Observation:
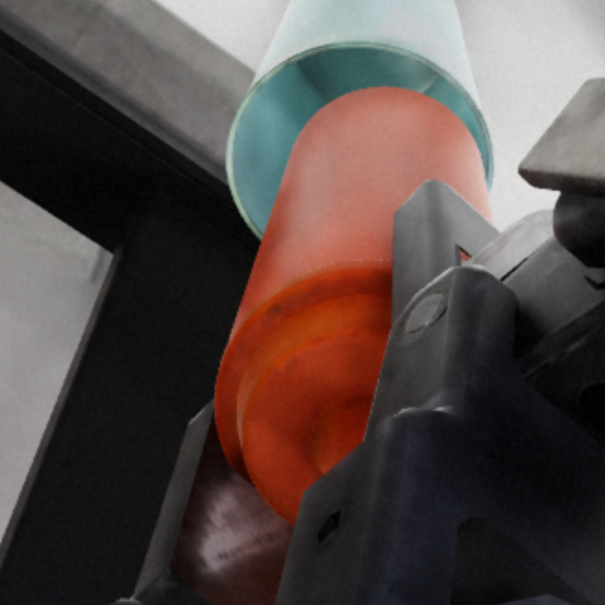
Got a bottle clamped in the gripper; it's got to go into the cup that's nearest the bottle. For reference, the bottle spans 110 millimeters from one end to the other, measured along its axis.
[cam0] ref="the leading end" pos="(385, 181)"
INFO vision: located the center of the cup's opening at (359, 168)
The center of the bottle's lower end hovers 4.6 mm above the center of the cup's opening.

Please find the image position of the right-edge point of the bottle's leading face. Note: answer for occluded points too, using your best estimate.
(483, 188)
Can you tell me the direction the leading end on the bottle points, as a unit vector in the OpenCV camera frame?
[0.02, -0.34, 0.94]
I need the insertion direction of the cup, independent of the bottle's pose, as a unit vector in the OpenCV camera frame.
[0.02, -0.49, 0.87]
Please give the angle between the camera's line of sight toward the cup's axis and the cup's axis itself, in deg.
27
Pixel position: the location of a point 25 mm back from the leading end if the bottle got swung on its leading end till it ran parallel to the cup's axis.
(382, 254)
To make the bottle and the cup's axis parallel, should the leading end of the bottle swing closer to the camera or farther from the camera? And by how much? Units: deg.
9 degrees closer
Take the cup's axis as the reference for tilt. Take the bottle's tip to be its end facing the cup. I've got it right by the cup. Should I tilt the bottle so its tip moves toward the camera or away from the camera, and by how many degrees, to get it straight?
Tip toward the camera, 9°
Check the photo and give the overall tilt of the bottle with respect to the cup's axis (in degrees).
9
